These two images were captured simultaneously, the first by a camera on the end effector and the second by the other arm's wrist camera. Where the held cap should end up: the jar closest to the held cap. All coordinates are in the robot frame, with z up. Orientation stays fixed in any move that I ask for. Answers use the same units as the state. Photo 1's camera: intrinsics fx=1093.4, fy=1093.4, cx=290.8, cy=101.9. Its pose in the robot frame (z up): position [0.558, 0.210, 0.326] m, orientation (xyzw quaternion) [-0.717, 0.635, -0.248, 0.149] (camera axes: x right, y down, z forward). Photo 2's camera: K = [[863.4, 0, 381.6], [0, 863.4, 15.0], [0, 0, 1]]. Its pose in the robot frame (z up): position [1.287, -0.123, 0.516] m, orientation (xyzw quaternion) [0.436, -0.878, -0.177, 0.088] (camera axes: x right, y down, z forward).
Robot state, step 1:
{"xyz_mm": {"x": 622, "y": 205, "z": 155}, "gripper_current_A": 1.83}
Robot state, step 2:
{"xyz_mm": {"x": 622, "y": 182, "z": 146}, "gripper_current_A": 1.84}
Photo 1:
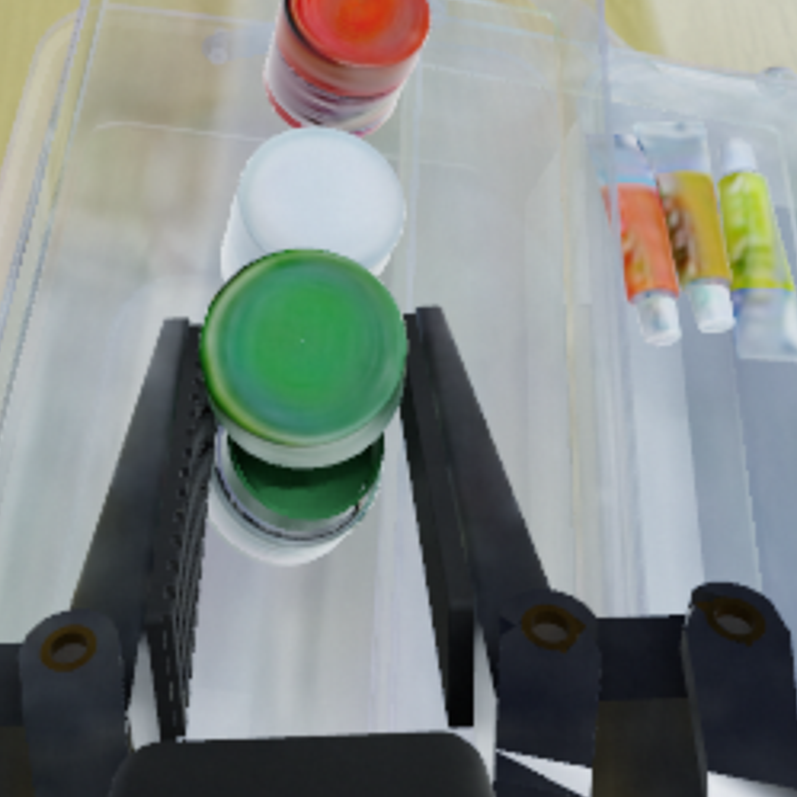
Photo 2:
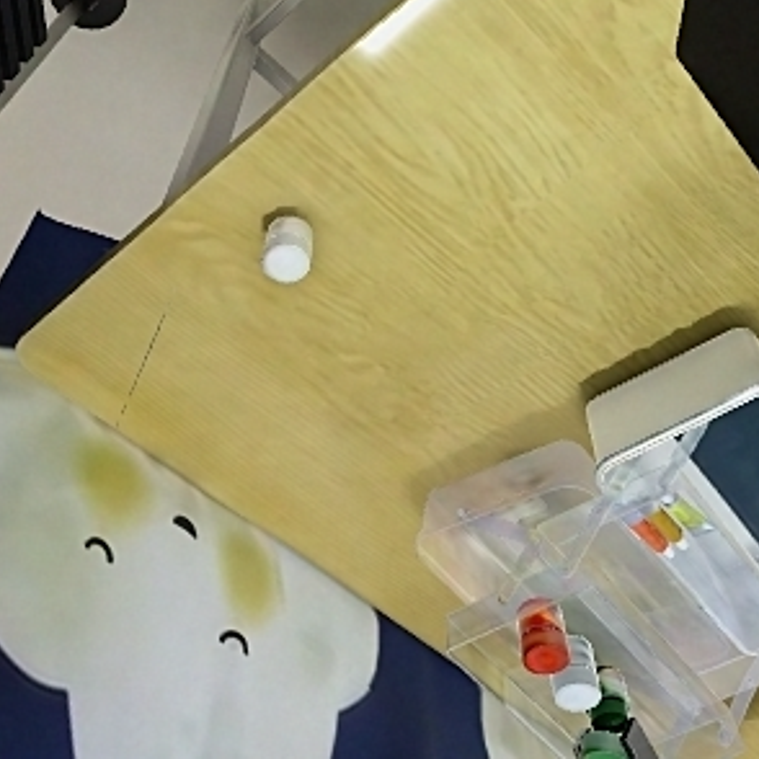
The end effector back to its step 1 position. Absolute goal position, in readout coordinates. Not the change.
{"x": 622, "y": 205, "z": 155}

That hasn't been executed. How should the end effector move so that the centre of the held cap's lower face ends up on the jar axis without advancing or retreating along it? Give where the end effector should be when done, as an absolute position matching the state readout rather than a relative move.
{"x": 614, "y": 179, "z": 146}
